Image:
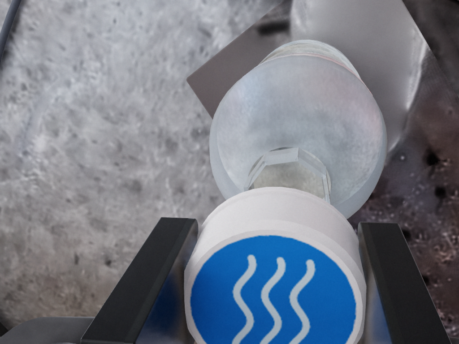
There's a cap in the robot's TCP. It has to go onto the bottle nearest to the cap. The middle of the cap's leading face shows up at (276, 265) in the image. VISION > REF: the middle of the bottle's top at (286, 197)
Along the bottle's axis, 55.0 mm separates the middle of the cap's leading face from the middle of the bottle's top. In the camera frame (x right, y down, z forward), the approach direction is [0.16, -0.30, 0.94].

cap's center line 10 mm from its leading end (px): (273, 295)
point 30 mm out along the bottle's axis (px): (280, 241)
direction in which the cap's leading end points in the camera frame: [0.13, -0.33, 0.94]
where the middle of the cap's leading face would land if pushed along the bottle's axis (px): (289, 176)
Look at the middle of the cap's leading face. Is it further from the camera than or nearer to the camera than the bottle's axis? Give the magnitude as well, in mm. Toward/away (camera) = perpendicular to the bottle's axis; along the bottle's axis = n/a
6.8 mm nearer
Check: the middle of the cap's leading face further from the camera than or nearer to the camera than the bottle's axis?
nearer
